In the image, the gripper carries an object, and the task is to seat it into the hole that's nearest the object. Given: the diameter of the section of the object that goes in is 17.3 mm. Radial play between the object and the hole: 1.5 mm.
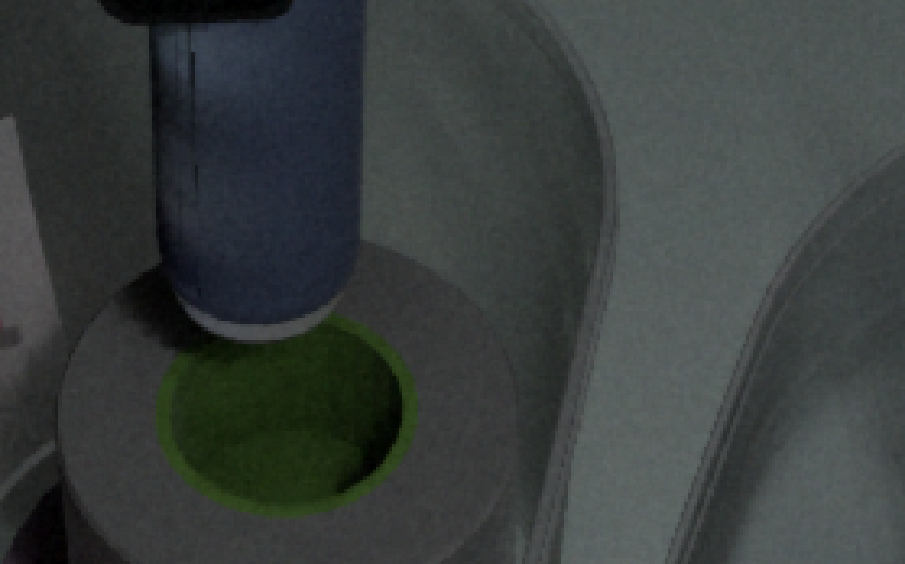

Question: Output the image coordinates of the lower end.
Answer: (259, 280)
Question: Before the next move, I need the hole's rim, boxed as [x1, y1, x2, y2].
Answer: [170, 318, 403, 504]
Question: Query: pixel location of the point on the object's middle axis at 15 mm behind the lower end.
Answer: (263, 163)
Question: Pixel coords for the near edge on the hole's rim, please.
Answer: (290, 507)
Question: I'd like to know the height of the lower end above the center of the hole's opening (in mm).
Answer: 14.8
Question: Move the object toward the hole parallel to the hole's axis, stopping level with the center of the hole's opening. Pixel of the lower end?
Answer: (263, 383)
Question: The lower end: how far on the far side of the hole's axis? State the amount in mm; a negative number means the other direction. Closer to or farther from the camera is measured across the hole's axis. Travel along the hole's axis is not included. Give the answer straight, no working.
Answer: 3.0
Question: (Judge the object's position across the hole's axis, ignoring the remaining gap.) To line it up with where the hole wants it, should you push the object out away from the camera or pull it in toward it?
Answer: Pull in
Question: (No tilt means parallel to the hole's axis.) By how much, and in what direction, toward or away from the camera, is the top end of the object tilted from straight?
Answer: 2° away from the camera
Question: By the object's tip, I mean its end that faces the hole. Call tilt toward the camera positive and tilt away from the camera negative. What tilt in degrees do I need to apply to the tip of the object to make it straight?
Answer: -2°
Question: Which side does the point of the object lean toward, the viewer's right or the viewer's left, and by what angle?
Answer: The viewer's left, 3°
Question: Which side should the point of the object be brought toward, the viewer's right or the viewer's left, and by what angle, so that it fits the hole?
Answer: The viewer's right, 3°
